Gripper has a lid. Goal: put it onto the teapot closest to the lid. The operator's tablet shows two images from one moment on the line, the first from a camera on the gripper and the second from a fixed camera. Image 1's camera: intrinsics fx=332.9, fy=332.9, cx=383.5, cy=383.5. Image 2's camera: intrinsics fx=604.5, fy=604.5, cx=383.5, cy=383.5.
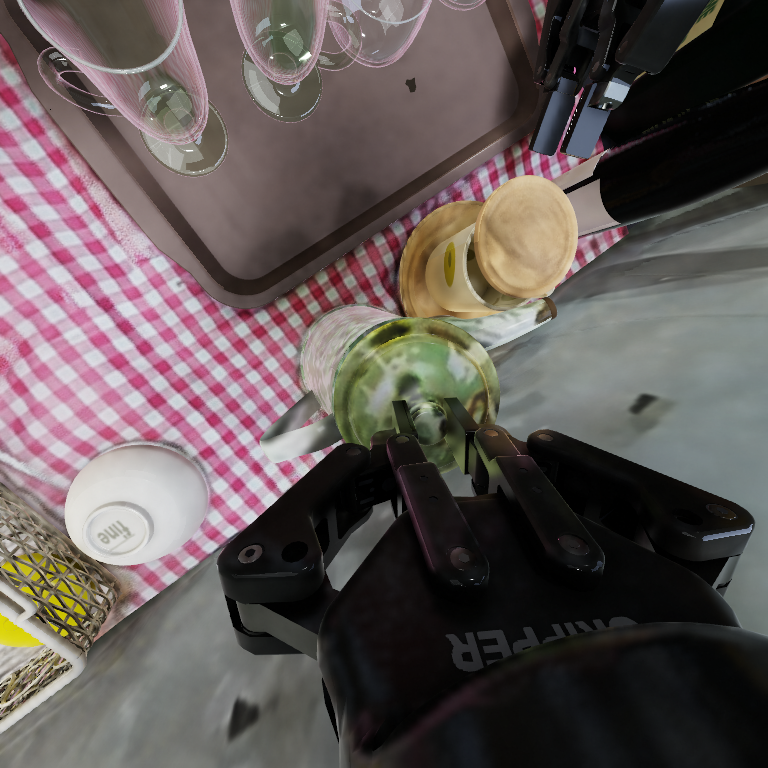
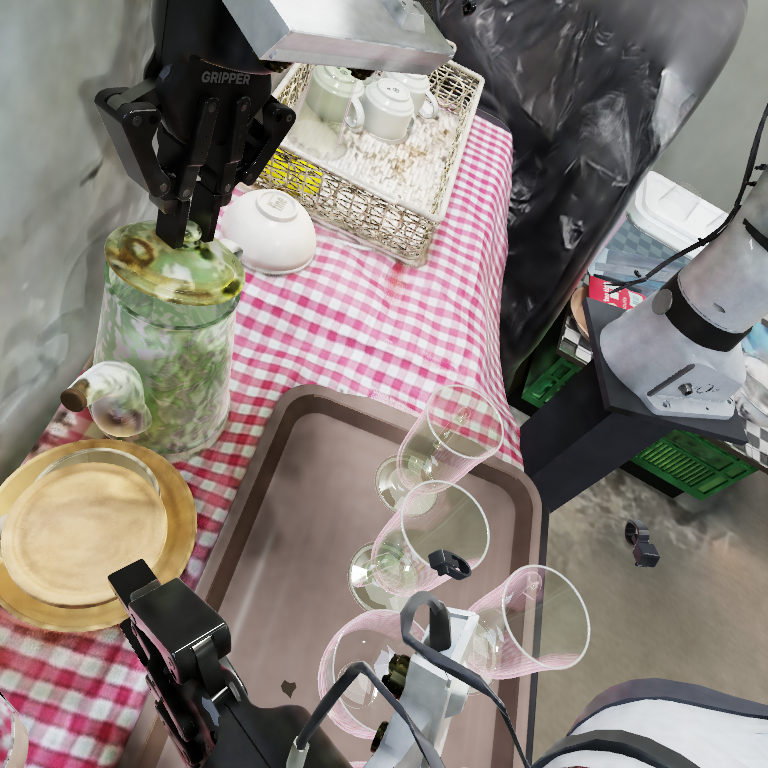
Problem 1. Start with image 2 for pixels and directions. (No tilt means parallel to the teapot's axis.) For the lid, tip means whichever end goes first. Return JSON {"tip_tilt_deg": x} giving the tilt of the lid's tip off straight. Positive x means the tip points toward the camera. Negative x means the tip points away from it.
{"tip_tilt_deg": 12}
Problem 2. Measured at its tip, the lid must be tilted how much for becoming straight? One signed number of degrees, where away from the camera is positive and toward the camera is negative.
+12°
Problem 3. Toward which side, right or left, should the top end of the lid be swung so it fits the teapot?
left
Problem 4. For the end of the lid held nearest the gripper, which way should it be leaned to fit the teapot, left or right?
left
